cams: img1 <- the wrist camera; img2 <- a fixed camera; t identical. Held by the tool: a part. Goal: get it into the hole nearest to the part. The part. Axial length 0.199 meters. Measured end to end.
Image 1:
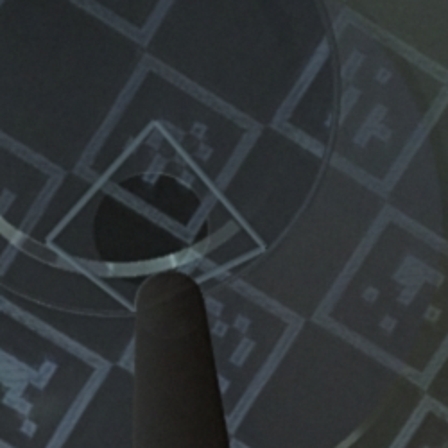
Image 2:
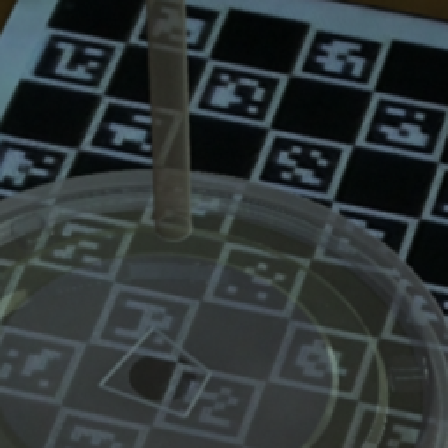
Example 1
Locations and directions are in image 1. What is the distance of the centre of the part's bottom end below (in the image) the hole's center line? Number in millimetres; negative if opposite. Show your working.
Leading end at [170, 304], hole at [162, 220]
Gap along the axis ≈ 31.6 mm
Pushed straight in, it lands at [163, 240]
Its miss has a component of 20.0 px toward the bottom of the picture
Scale that way ≈ 10.27 px/mm
Offset = 20.0 / 10.27 = 1.9 mm
So: +1.9

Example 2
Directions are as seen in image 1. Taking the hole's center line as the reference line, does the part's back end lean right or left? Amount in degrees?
left, 1°

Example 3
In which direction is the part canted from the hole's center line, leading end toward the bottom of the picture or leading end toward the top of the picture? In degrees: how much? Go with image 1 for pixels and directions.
down, 4°
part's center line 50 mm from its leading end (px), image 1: [177, 397]
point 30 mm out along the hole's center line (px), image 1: [168, 278]
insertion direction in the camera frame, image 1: [0.01, -0.26, 0.97]
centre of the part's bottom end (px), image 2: [173, 228]
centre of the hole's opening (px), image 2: [154, 370]
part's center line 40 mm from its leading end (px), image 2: [167, 39]
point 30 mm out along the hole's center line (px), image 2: [161, 238]
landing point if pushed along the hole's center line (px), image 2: [165, 368]

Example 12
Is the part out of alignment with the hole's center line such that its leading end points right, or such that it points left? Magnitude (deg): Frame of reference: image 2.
right, 4°

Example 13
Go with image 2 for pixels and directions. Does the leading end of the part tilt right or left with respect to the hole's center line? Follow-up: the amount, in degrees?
right, 4°
